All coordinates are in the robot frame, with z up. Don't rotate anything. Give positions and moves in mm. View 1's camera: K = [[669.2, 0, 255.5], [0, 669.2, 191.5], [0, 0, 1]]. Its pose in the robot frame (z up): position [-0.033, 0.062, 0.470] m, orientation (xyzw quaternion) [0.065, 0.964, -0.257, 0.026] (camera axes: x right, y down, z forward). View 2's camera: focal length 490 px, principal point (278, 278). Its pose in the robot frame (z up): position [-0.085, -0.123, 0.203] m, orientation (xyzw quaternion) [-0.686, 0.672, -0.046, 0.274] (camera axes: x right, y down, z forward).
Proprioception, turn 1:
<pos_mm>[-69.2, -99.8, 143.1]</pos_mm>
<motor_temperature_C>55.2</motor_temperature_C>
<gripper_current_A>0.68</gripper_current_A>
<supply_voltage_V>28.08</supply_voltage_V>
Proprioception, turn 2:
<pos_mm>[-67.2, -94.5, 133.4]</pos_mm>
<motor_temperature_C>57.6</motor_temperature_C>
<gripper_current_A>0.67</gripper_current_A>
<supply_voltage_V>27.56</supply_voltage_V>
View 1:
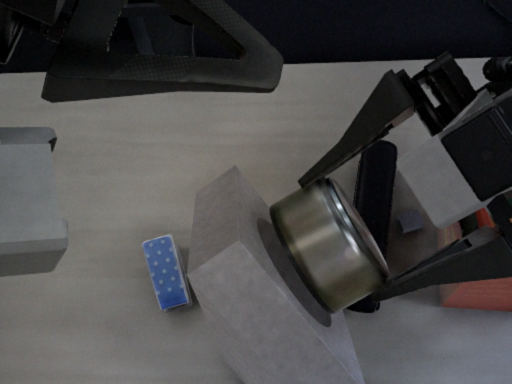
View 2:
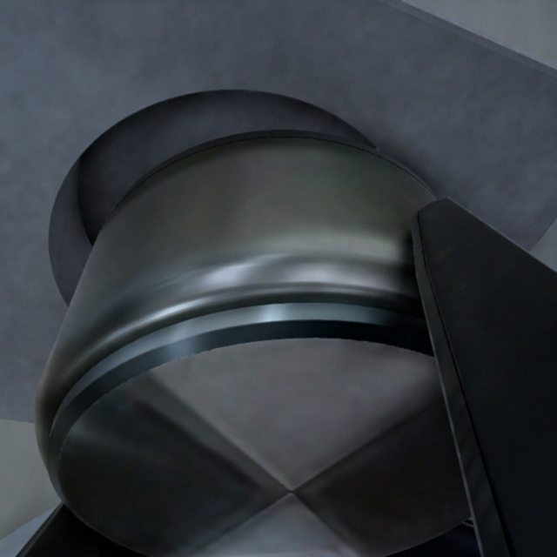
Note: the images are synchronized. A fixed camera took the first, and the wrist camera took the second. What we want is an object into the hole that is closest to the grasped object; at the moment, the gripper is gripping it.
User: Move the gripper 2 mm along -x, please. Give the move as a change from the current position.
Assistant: [-2.0, 0.0, 0.0]
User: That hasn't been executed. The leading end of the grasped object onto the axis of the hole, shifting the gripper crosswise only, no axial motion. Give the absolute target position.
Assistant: [-67.1, -88.3, 138.6]
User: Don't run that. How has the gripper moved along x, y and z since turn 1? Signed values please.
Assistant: [2.0, 5.3, -9.7]
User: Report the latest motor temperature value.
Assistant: 57.6 C
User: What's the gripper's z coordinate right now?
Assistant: 133.4 mm
